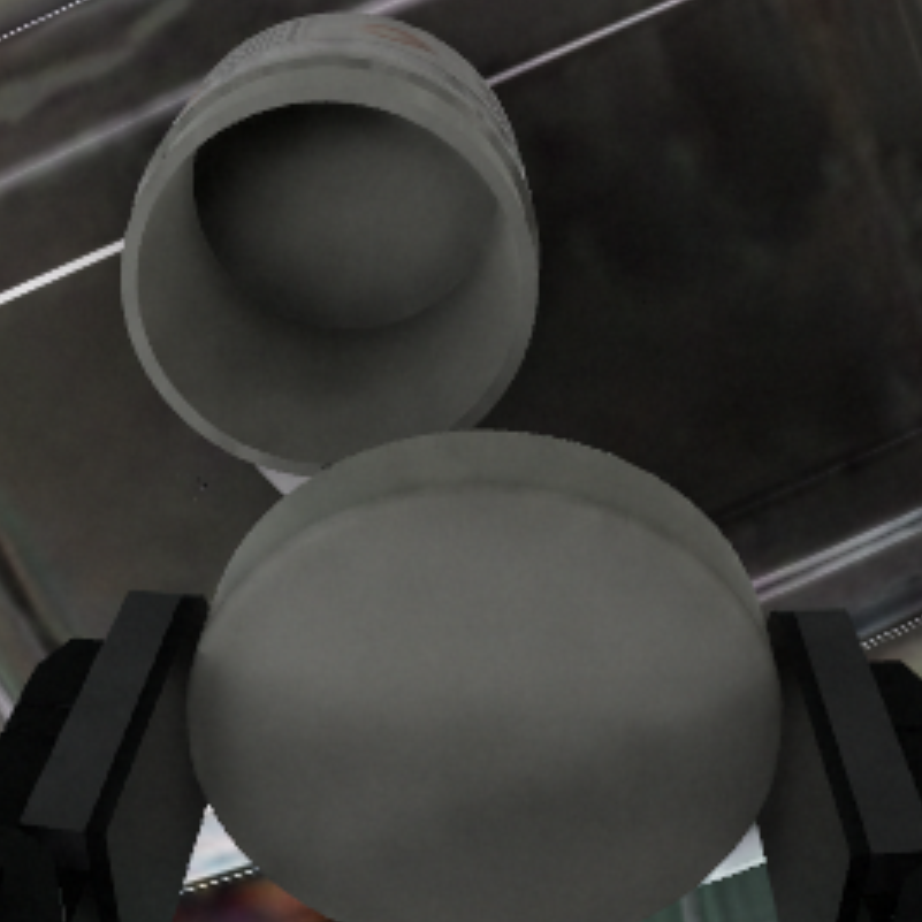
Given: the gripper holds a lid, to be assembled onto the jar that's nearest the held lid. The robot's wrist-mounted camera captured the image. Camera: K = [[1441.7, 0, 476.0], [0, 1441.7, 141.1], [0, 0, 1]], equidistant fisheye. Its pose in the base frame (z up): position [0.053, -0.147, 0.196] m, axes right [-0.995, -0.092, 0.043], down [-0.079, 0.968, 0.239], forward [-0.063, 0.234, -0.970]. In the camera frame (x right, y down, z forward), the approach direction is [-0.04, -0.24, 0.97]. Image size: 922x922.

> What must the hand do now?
Swing the lid's tail end 4° right, pivoting on its leading end. Shift the lid 16.5 mm left and 26.5 mm to the near side. Then push it straight on.
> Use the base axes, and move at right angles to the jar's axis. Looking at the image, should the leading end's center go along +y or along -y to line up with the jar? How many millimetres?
25.5 mm -y
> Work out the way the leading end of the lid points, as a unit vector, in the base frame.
[-0.07, 0.00, -1.00]
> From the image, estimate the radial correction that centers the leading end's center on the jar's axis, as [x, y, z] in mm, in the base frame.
[18.1, -25.5, 0.0]
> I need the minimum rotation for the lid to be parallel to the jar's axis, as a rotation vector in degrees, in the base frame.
[0, -4, 0]
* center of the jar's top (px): [327, 291]
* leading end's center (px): [485, 679]
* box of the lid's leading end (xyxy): [207, 429, 767, 881]
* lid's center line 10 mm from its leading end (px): [483, 743]
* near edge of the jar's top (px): [328, 82]
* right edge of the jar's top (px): [539, 294]
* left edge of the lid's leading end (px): [206, 662]
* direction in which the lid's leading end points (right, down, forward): [0.03, -0.24, 0.97]
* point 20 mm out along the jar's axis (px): [316, 361]
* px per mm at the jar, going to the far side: 8.6
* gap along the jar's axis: 34.6 mm
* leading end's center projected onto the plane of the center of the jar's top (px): [471, 508]
